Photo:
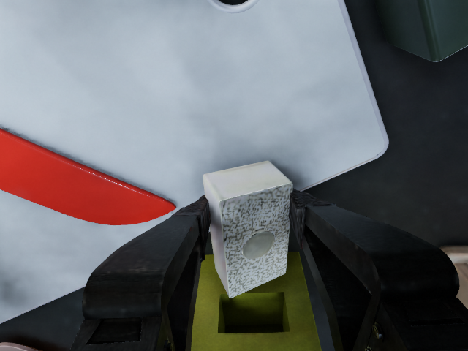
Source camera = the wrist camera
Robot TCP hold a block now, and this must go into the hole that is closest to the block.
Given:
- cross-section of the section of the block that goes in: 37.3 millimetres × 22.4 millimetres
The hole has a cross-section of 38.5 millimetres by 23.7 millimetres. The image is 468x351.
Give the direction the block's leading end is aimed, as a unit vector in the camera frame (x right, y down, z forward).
[0.07, 0.81, 0.58]
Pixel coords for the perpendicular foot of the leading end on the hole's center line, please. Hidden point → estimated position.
(252, 301)
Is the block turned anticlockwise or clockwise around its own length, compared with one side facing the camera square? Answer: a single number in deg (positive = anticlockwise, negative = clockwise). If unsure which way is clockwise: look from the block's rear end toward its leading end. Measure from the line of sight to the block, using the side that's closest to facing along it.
+24
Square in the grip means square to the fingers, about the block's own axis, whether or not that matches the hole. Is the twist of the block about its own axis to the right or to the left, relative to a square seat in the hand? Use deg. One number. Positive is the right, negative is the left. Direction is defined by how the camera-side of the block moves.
+22
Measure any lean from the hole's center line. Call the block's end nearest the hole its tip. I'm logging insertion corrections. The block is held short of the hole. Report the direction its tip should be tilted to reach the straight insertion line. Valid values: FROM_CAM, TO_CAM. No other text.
TO_CAM
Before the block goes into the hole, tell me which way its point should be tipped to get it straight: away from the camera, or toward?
Toward
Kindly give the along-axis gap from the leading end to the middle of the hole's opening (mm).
10.3 mm
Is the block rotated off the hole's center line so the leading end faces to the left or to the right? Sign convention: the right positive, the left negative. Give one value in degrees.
0
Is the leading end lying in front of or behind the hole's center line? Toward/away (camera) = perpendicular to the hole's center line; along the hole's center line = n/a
Behind
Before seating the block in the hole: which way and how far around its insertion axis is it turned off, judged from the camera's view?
counterclockwise 25°
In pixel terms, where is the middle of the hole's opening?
(252, 311)
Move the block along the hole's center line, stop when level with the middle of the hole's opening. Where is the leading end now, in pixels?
(250, 281)
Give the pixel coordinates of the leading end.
(250, 271)
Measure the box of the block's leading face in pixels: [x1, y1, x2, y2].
[215, 247, 286, 299]
